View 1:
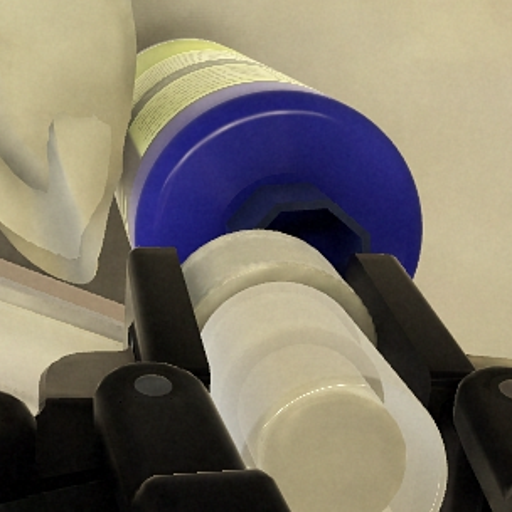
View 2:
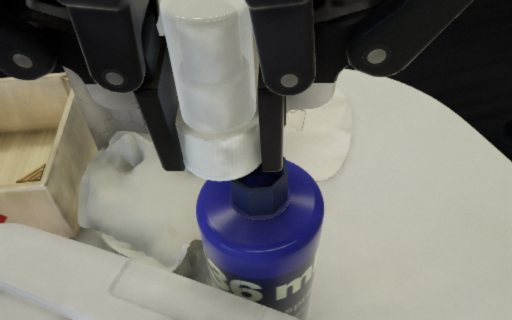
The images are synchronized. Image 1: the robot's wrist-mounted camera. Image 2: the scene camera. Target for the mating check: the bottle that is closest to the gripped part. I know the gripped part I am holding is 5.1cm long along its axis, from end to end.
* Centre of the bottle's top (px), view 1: x=306, y=265
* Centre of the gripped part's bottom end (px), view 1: x=254, y=322
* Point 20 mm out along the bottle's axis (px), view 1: x=339, y=302
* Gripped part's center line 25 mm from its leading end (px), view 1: x=290, y=386
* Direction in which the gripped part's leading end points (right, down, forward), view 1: [-0.05, -0.13, 0.99]
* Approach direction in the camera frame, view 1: [-0.05, -0.13, 0.99]
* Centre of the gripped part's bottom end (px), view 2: x=224, y=149
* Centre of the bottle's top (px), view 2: x=258, y=168
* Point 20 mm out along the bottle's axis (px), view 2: x=256, y=126
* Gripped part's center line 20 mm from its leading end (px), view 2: x=218, y=100
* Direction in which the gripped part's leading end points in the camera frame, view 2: [0.03, 0.68, 0.73]
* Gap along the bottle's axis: 14.7 mm
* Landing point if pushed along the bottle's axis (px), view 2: x=227, y=178
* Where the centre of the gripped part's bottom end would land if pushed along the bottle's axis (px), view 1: x=237, y=293
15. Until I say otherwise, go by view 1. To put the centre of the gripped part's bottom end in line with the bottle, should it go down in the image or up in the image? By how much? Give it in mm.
4.5 mm up
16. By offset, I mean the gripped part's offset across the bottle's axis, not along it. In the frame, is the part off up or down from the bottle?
down
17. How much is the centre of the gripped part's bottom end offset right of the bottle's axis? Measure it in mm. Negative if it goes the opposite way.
-10.9
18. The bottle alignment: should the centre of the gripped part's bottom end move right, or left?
Right
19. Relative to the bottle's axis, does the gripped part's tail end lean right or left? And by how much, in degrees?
0.2° left
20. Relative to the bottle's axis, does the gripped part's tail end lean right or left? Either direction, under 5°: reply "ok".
ok
